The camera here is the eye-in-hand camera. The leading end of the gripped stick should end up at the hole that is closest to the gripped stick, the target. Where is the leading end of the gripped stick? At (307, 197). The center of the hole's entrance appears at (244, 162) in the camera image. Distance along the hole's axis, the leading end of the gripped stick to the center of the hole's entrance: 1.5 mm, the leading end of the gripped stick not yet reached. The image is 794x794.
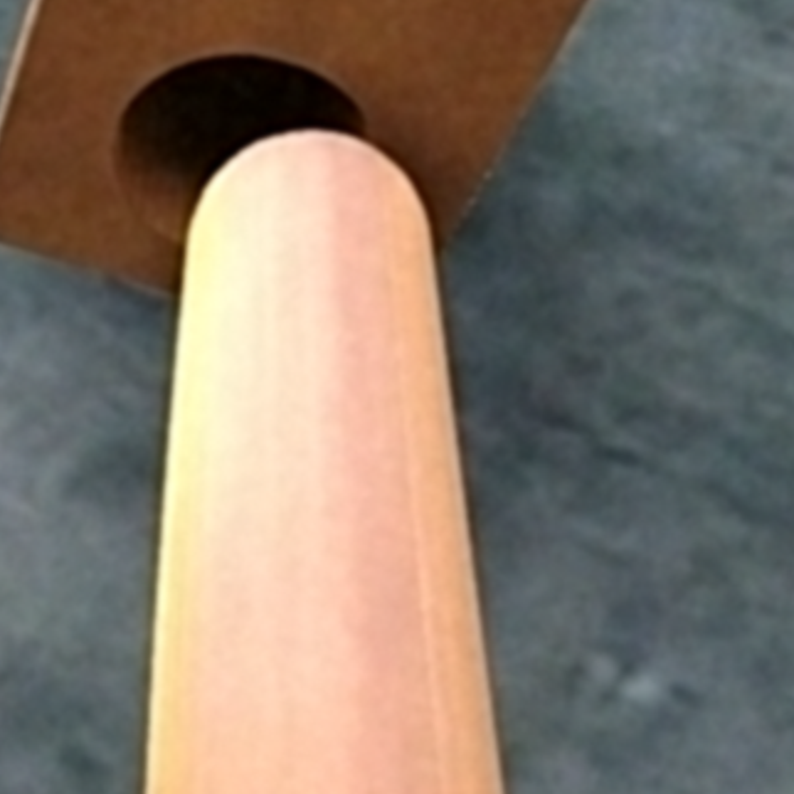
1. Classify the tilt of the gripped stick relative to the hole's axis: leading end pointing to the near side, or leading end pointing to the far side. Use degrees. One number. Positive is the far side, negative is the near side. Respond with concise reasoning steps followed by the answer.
If it were straight, the gripped stick would be seen about 40° from end-on
It's seen about 39° from end-on
Its tail end leans 40 - 39 = 1° to the near side, so its leading end points to the far side
So: 1
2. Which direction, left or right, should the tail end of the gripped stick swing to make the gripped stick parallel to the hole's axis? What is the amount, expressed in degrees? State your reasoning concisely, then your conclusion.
Leading end at (307, 197)
30 mm back along its center line: (328, 572)
If it were straight, that would be at (320, 580)
The difference has a component of 7.7 px right
At about 20.46 px/mm, that's 7.7 / 20.46 = 0.4 mm
Its tail end leans asin(0.4 / 30) = 1° that way, so its leading end points left
So: left, 1°
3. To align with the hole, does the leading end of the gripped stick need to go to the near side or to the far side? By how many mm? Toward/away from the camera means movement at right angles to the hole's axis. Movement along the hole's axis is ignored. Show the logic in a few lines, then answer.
Leading end at (307, 197), hole at (244, 162)
Gap along the axis ≈ 1.5 mm
Pushed straight in, it lands at (307, 183)
Its miss has a component of 20.5 px to the far side
Scale that way ≈ 11.63 px/mm
Offset = 20.5 / 11.63 = 1.8 mm
So: near side, 1.8 mm
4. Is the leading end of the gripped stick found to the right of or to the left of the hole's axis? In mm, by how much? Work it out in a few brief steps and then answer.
Leading end at (307, 197), hole at (244, 162)
Gap along the axis ≈ 1.5 mm
Pushed straight in, it lands at (307, 183)
Its miss has a component of 63.0 px right
Scale that way ≈ 15.0 px/mm
Offset = 63.0 / 15.0 = 4.2 mm
So: right, 4.2 mm
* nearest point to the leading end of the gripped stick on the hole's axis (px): (243, 177)
